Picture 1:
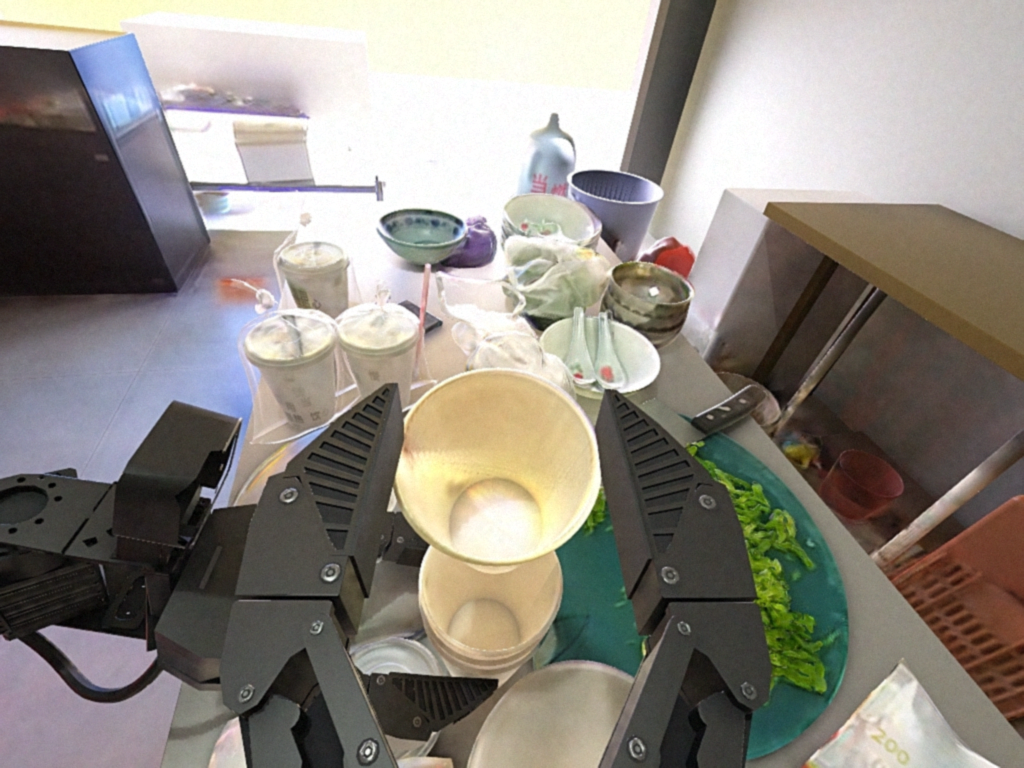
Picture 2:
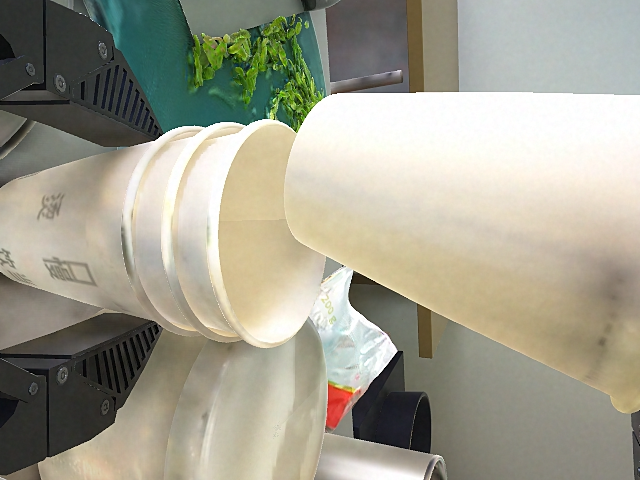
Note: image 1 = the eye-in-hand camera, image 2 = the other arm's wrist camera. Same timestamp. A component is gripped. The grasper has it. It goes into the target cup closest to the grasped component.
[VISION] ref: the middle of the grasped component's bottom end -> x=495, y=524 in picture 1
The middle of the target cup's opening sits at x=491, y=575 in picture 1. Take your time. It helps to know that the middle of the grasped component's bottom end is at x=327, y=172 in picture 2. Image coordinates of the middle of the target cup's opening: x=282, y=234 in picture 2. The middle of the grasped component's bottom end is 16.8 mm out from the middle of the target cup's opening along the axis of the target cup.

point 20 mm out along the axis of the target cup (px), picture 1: x=494, y=557
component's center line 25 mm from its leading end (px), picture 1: x=495, y=511
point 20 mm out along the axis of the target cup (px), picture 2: x=334, y=234
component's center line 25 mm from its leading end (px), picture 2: x=394, y=188
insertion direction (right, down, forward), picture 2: [-0.91, -0.01, 0.41]
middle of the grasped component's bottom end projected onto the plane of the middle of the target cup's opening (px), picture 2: x=284, y=174
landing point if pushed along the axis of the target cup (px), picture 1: x=493, y=539

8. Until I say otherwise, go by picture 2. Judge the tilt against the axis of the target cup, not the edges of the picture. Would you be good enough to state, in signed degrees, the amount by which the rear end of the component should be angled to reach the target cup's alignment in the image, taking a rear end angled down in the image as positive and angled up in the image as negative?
-15.2°

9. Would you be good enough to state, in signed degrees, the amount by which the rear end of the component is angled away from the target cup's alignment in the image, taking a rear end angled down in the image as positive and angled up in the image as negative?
+15.2°

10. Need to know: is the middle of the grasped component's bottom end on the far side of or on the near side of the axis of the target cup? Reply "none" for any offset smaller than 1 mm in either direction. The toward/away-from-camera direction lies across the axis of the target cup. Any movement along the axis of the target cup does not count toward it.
far side

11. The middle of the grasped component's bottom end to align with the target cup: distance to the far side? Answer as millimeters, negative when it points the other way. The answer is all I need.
-2.7

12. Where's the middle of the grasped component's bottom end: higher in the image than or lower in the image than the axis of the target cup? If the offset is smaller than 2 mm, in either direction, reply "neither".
higher

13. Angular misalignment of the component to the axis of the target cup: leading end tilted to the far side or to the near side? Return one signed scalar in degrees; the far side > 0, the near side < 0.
5.2

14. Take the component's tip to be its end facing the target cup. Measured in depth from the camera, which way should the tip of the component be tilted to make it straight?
Toward the camera

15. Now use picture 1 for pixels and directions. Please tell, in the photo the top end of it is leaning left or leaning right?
left

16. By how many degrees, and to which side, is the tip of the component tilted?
1.5° to the right
